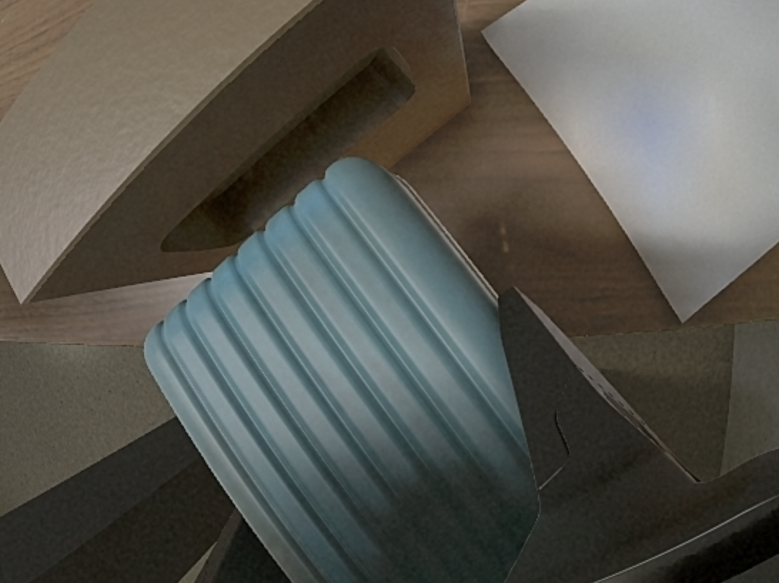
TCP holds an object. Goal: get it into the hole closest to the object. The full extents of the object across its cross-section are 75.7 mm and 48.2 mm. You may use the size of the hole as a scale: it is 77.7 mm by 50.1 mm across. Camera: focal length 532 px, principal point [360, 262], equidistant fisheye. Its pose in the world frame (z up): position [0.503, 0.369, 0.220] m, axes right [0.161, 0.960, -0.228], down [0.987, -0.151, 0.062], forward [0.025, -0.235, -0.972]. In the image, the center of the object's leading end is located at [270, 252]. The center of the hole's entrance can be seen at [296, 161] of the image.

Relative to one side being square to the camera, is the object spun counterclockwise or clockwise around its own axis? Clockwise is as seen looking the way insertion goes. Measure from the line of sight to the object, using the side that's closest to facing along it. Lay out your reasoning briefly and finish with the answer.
Across its leading end, its midline runs from [188, 325] to [365, 170]
Square to the camera, that would run from [169, 322] to [371, 183]
So it's rolled about 19° counterclockwise
Final answer: counterclockwise
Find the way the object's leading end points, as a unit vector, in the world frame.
[-0.86, -0.49, -0.14]
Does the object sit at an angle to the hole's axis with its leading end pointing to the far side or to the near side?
far side
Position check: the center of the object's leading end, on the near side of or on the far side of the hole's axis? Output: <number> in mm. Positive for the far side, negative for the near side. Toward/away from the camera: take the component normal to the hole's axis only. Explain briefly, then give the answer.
Leading end at [270, 252], hole at [296, 161]
Gap along the axis ≈ 16.0 mm
Pushed straight in, it lands at [235, 203]
Its miss has a component of 2.8 px to the near side
Scale that way ≈ 1.18 px/mm
Offset = 2.8 / 1.18 = 2.4 mm
Final answer: -2.4
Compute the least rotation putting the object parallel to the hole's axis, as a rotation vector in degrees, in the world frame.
[-4, 7, -1]
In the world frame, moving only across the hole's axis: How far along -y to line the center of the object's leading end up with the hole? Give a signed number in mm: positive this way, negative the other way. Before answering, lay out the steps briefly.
Move right ≈ 19.5 mm, along [-0.46, 0.84, -0.27]
Move to the far side ≈ 2.4 mm, along [0.13, -0.24, -0.96]
y: 19.5 × 0.84 + 2.4 × -0.24 = 15.8 mm
Final answer: -15.8
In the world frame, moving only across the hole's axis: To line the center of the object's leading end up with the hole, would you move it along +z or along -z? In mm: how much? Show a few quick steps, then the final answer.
Move right ≈ 19.5 mm, along [-0.46, 0.84, -0.27]
Move to the far side ≈ 2.4 mm, along [0.13, -0.24, -0.96]
z: 19.5 × -0.27 + 2.4 × -0.96 = -7.6 mm
Final answer: -z, 7.6 mm
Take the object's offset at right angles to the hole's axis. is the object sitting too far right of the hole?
no
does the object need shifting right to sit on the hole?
yes
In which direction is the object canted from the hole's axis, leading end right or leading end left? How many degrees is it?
right, 1°
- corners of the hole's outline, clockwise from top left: [146, 256], [393, 33], [421, 90], [236, 247]
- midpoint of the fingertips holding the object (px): [378, 402]
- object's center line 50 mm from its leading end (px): [386, 416]
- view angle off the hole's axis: 72°
